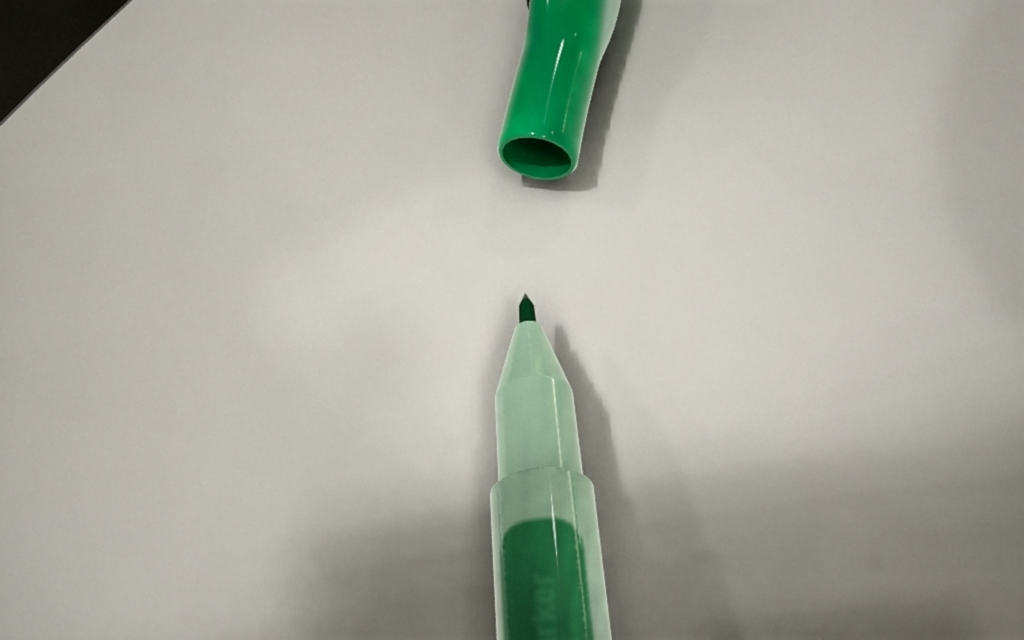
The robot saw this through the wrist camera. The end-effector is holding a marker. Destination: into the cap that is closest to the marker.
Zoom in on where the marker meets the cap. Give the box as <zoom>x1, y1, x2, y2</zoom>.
<zoom>270, 0, 790, 520</zoom>
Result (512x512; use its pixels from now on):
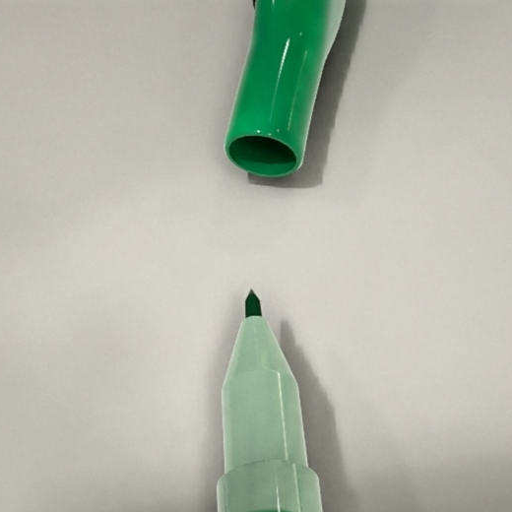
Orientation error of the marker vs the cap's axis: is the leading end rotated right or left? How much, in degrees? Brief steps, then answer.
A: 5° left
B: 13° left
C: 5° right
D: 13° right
Leading end at (251,288)
20 mm back along its center line: (264,440)
If it were straight, that would be at (216,452)
The difference has a component of 42.3 px right
At about 9.41 px/mm, that's 42.3 / 9.41 = 4.5 mm
Its rear end leans asin(4.5 / 20) = 13° that way, so its leading end points left
Final answer: B
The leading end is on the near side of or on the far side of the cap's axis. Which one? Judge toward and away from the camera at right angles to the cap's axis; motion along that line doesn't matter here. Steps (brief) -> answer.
Leading end at (251,288), cap at (262,155)
Gap along the axis ≈ 20.9 mm
Pushed straight in, it lands at (282,139)
Its miss has a component of 20.3 px to the near side
Scale that way ≈ 4.32 px/mm
Offset = 20.3 / 4.32 = 4.7 mm
Final answer: Near side
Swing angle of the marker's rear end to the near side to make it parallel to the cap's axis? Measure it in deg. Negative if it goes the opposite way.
-15
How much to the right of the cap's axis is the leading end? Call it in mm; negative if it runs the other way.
2.1
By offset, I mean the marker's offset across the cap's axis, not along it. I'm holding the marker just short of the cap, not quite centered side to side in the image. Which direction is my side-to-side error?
Rightward.
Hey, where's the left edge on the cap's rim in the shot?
(228,148)
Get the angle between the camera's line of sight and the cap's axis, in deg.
58°
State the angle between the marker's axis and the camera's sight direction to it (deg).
52°
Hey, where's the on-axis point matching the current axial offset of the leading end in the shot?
(231,300)
